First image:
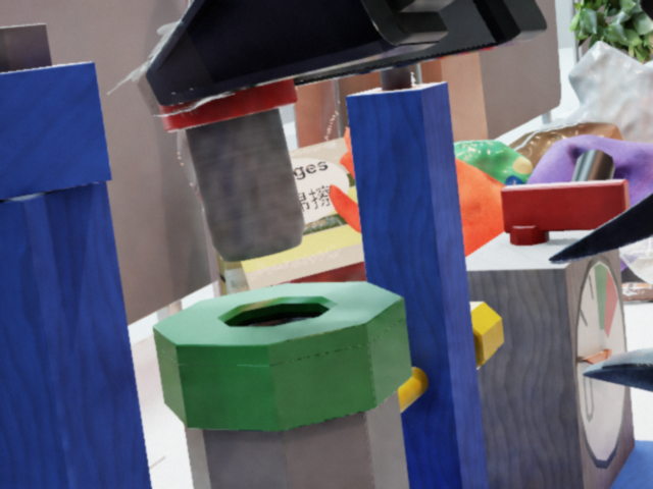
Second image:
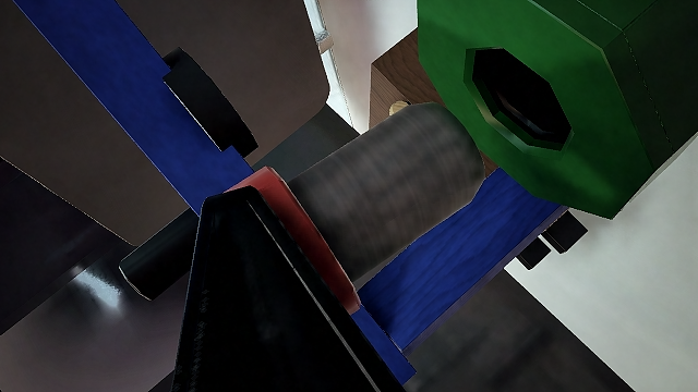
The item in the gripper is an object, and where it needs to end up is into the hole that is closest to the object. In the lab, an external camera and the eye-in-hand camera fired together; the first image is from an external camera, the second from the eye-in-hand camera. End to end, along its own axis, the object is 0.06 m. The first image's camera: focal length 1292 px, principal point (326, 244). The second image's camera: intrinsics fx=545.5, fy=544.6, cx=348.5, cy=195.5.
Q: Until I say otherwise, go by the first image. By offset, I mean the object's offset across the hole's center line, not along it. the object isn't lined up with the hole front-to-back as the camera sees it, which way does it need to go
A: forward, toward the camera
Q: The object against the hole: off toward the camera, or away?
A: away
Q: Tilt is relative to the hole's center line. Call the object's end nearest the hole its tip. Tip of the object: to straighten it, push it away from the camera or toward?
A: Away
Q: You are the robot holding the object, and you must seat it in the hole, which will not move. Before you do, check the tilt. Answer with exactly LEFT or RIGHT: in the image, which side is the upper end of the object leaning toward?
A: LEFT
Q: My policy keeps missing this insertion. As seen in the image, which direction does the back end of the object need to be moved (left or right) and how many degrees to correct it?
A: Right, 6 degrees
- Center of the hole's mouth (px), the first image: (276, 312)
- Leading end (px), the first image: (263, 252)
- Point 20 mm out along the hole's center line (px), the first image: (267, 238)
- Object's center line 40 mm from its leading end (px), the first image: (228, 103)
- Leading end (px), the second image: (455, 142)
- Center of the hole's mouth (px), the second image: (513, 104)
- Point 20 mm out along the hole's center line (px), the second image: (448, 160)
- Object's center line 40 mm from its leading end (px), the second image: (300, 245)
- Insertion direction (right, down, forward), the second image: [0.76, -0.63, 0.17]
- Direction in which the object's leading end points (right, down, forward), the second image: [0.83, -0.55, 0.13]
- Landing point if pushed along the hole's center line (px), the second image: (507, 98)
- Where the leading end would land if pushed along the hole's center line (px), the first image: (270, 311)
